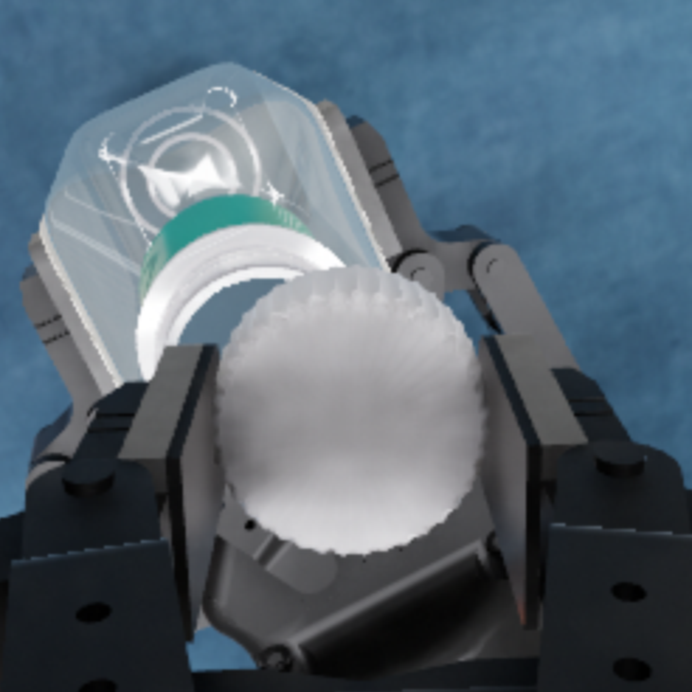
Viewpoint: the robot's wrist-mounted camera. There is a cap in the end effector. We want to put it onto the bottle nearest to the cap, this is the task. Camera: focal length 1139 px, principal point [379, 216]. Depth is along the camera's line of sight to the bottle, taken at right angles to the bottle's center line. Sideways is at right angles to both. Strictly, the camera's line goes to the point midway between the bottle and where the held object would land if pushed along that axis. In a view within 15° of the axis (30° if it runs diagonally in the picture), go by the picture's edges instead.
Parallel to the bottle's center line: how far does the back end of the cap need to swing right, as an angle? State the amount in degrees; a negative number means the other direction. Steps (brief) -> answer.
Leading end at [349, 390]
10 mm back along its center line: [350, 417]
If it were straight, that would be at [364, 416]
The difference has a component of 13.7 px left
At about 7.67 px/mm, that's 13.7 / 7.67 = 1.8 mm
Its back end leans asin(1.8 / 10) = 10° that way, so its leading end points right
So: +10
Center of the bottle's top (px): [265, 365]
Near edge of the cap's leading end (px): [293, 274]
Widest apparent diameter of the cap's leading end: 265 px
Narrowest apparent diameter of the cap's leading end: 249 px
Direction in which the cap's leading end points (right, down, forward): [-0.03, -0.20, 0.98]
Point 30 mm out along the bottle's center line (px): [295, 440]
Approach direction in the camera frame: [-0.22, -0.19, 0.96]
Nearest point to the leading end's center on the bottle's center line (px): [278, 398]
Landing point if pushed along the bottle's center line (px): [330, 358]
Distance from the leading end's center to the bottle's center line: 9.9 mm
